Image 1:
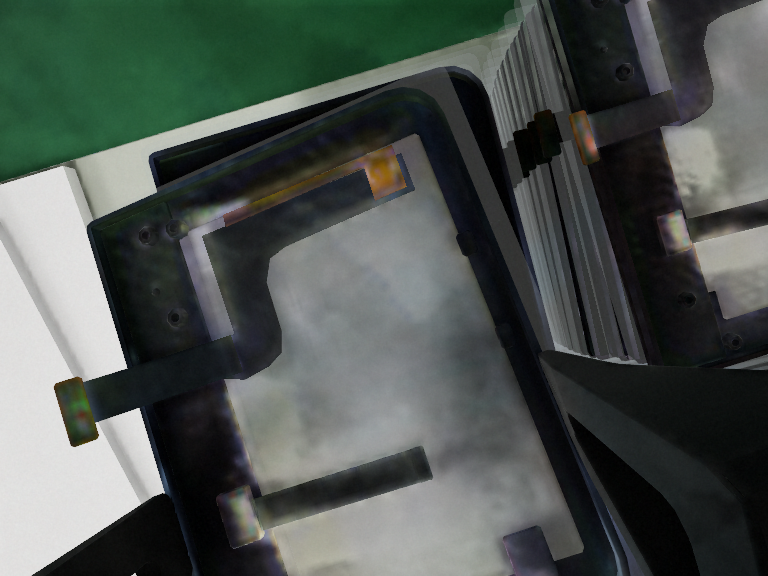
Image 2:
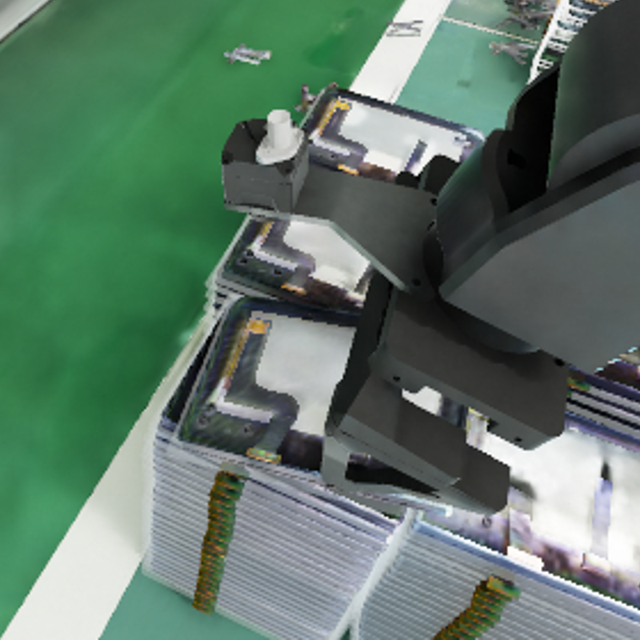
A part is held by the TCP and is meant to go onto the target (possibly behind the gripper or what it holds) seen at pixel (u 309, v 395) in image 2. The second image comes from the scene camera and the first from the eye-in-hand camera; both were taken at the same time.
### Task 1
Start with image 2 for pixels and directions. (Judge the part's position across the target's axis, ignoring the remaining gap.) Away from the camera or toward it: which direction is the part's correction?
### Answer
Away from the camera.
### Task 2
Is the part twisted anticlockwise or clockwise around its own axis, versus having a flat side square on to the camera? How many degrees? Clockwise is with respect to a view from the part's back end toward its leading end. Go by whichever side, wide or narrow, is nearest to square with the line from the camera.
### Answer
clockwise, 15°
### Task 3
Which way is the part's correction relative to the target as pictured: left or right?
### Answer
Left
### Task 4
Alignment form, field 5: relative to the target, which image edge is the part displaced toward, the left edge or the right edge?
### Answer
Right edge
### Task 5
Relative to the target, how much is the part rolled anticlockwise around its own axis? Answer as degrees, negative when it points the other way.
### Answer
+6
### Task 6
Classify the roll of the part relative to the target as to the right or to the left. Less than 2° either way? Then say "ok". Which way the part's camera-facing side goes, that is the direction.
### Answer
right
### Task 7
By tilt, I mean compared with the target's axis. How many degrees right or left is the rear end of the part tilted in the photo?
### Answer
10° left.
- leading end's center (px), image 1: [343, 391]
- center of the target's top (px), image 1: [370, 328]
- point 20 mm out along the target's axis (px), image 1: [363, 339]
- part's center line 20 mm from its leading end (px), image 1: [319, 401]
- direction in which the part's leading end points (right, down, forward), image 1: [0.17, 0.09, 0.98]
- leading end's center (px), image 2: [330, 396]
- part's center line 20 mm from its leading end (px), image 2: [329, 372]
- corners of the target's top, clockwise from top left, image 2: [235, 291], [453, 375], [402, 527], [158, 416]
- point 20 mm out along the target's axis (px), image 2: [315, 372]
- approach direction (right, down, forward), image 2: [-0.02, 0.67, 0.74]
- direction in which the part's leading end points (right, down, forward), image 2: [0.16, 0.67, 0.72]
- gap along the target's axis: 18 mm
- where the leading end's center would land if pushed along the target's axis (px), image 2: [324, 417]
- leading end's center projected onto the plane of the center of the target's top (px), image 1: [351, 375]
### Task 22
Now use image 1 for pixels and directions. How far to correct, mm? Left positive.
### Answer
-5 mm
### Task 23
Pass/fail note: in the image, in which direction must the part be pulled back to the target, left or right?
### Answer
Right
